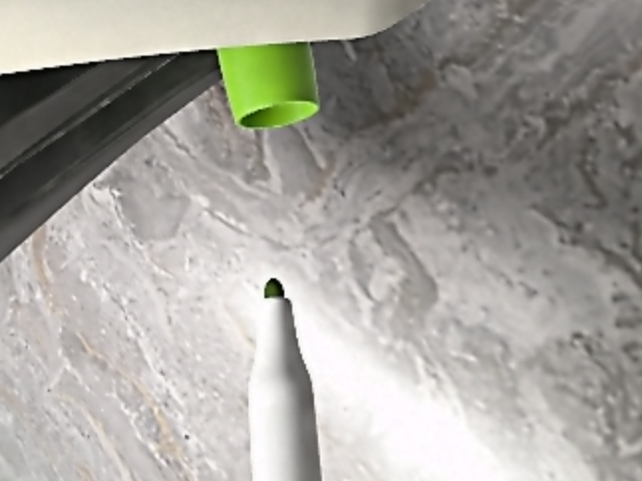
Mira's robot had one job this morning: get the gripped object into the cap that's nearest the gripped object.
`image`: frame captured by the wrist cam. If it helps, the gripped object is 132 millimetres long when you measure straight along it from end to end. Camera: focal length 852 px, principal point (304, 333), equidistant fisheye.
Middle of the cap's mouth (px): (277, 115)
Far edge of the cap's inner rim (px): (278, 125)
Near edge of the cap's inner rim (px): (276, 105)
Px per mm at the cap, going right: 7.9
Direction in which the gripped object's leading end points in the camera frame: [-0.07, -0.99, 0.10]
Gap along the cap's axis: 20.2 mm
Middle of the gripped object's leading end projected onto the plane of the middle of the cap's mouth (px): (242, 122)
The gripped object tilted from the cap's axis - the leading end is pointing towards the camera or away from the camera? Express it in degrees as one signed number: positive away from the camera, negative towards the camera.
4
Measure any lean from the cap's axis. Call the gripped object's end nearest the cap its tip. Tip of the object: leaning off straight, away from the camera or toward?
Away
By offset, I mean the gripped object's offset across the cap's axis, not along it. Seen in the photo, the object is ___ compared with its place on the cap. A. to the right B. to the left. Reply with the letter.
B
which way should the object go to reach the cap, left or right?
right
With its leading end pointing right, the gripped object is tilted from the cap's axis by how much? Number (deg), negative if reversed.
7
